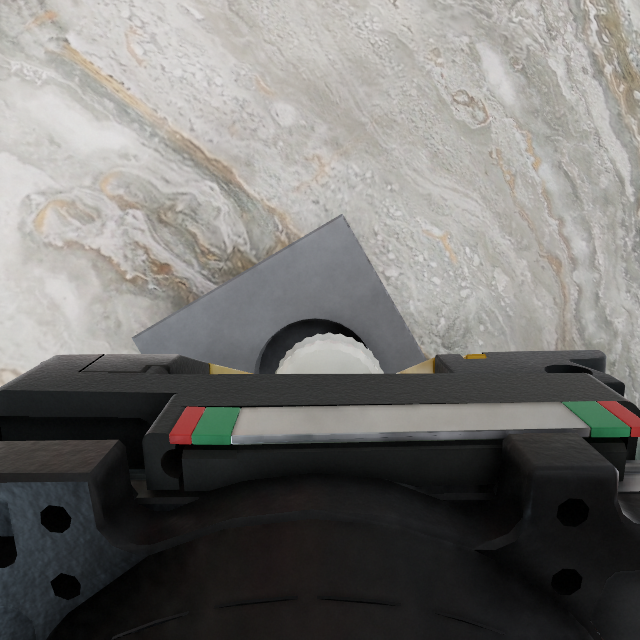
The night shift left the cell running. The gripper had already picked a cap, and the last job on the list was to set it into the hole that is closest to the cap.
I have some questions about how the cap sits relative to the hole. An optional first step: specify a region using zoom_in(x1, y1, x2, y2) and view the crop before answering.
zoom_in(180, 230, 450, 500)
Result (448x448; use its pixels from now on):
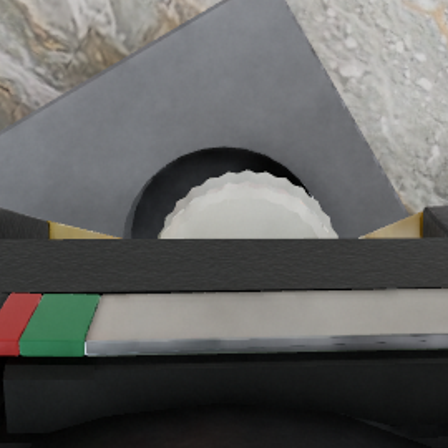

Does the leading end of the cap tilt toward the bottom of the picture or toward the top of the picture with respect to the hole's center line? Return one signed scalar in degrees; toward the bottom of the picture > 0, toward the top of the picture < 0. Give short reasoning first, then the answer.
Leading end at (247, 263)
10 mm back along its center line: (246, 272)
If it were straight, that would be at (247, 273)
The difference has a component of 1.2 px toward the top of the picture
At about 6.03 px/mm, that's 1.2 / 6.03 = 0.2 mm
Its back end leans asin(0.2 / 10) = 1° that way, so its leading end points toward the bottom of the picture
Answer: 1

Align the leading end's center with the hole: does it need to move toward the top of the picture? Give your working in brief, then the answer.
Leading end at (247, 263), hole at (224, 249)
Gap along the axis ≈ 0.9 mm
Pushed straight in, it lands at (247, 262)
Its miss has a component of 12.7 px toward the bottom of the picture
Scale that way ≈ 5.6 px/mm
Offset = 12.7 / 5.6 = 2.3 mm
Answer: yes

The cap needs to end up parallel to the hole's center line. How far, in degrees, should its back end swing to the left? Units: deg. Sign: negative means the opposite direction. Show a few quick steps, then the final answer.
Leading end at (247, 263)
10 mm back along its center line: (246, 272)
If it were straight, that would be at (247, 273)
The difference has a component of 1.0 px to the left
At about 6.07 px/mm, that's 1.0 / 6.07 = 0.2 mm
Its back end leans asin(0.2 / 10) = 1° that way, so its leading end points to the right
Answer: -1
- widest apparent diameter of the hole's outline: 206 px
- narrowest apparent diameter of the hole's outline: 203 px
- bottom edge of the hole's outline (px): (224, 351)
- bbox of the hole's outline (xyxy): [121, 146, 327, 351]
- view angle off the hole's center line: 9°
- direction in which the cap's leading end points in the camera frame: [0.03, -0.02, 1.00]
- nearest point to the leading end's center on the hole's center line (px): (224, 250)
